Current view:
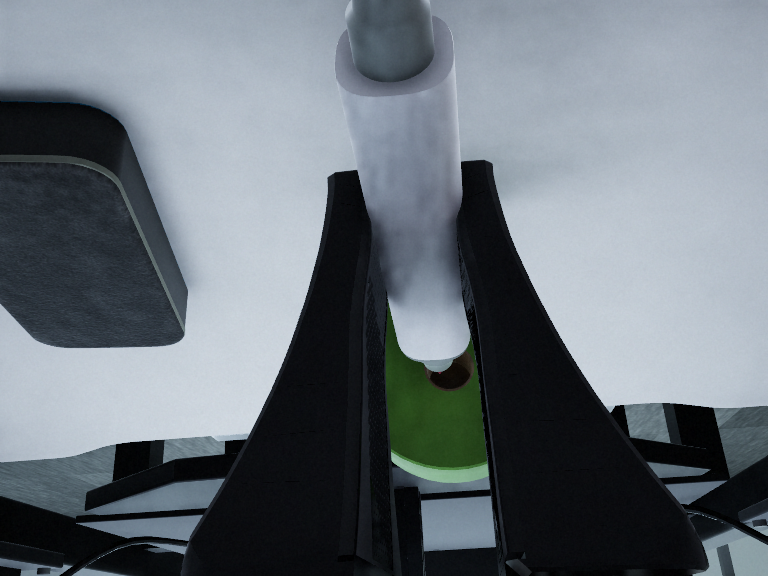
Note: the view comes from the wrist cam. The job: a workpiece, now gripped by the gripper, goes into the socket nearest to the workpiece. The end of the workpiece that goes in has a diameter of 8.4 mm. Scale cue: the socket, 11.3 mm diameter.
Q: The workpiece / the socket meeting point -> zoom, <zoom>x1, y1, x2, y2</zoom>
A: <zoom>380, 300, 500, 420</zoom>
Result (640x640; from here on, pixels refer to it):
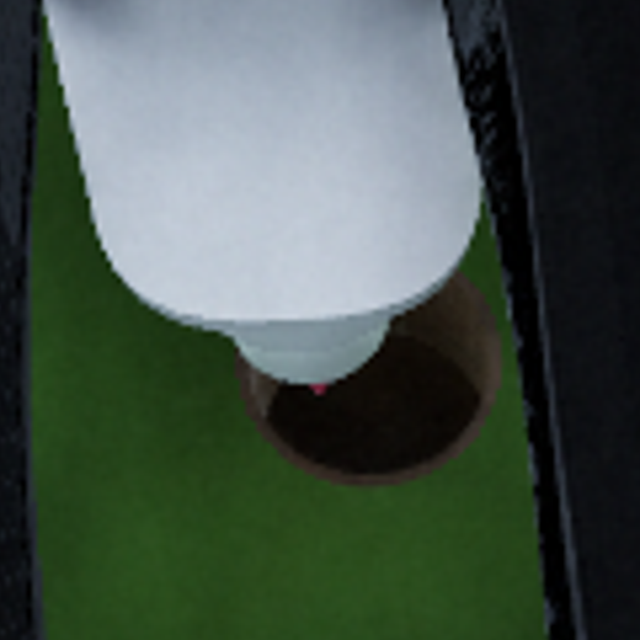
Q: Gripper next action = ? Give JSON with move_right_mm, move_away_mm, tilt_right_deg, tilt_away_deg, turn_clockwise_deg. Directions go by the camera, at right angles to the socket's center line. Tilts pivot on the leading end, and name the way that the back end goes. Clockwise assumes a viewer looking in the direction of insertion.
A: {"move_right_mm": 2.4, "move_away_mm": 1.6, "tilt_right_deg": 0, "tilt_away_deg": -7, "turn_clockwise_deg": 0}
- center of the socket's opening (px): (368, 359)
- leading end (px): (320, 387)
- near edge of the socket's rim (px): (382, 474)
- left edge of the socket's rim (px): (249, 372)
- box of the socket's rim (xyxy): [249, 247, 489, 475]
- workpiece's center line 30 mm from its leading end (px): (274, 68)
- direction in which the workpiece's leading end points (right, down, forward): [0.12, 0.52, 0.84]
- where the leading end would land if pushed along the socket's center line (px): (321, 398)
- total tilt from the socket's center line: 7°
